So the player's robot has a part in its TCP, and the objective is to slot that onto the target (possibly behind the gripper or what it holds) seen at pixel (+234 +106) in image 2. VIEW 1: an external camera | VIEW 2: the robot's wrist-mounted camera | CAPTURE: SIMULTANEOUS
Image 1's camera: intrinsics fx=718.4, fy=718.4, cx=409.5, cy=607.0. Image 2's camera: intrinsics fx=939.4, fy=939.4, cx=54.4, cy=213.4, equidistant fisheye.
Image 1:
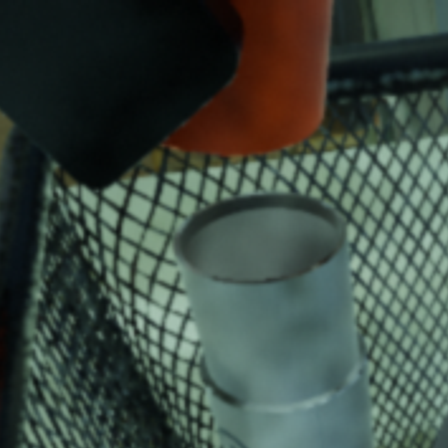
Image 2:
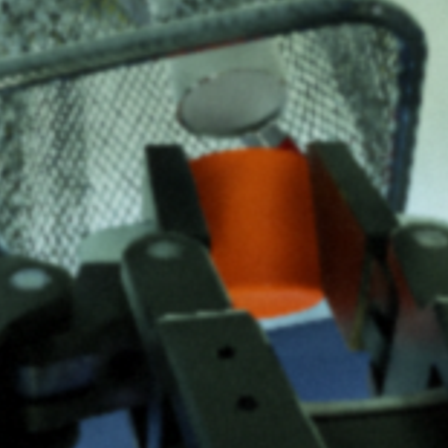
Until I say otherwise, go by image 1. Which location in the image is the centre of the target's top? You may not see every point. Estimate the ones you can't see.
(260, 233)
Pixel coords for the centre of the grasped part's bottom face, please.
(203, 90)
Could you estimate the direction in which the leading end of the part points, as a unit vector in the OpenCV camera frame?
[-0.20, 0.51, 0.84]
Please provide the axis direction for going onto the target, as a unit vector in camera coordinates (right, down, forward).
[0.02, 0.56, 0.83]
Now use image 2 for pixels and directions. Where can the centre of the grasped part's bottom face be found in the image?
(239, 174)
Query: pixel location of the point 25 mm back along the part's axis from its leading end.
(251, 305)
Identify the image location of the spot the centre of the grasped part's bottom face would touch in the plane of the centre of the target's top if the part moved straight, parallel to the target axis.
(222, 98)
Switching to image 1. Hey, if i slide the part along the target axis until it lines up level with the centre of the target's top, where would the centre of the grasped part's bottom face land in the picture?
(238, 245)
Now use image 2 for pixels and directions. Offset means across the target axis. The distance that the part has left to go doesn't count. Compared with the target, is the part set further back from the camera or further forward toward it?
Further forward
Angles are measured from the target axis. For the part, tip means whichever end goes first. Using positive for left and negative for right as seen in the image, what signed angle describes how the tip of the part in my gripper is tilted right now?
-6°
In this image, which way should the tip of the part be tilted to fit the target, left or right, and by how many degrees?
Left, 6 degrees
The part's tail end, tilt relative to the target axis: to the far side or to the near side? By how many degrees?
Far side, 11°
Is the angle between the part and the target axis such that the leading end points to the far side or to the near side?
Near side
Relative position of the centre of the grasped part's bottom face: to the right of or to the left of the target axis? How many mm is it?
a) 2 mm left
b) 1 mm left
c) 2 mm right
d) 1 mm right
a
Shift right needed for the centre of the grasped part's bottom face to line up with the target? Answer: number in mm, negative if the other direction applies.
2
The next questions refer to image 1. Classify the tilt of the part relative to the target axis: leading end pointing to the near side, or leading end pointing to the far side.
Far side
